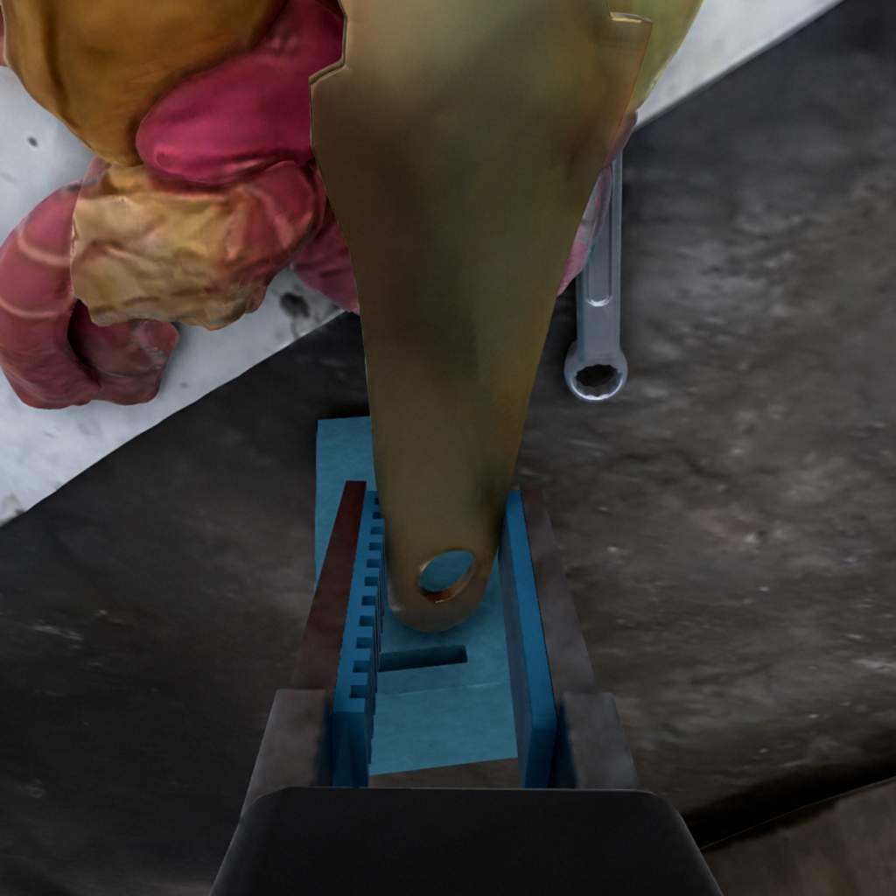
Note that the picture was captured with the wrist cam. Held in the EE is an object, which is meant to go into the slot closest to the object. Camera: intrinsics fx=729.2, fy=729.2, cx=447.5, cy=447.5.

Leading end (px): (434, 627)
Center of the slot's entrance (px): (418, 658)
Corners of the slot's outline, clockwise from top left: (368, 654), (464, 644), (468, 662), (369, 673)
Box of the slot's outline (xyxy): [368, 644, 468, 673]
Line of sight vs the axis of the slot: 32°
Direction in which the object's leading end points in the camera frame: [-0.04, 0.74, 0.67]
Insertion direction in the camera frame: [0.00, 0.75, 0.66]
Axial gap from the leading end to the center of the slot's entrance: 8 mm
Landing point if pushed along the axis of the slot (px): (435, 648)
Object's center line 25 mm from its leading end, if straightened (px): (433, 544)

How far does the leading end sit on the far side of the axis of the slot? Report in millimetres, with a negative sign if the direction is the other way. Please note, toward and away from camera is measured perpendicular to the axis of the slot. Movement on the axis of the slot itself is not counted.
2

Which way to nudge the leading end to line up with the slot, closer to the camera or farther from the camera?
Closer

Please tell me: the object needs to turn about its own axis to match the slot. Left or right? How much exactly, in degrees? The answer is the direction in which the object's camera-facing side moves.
1° left

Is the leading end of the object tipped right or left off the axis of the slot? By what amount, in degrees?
2° left

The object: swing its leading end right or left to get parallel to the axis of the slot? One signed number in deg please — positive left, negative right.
-2
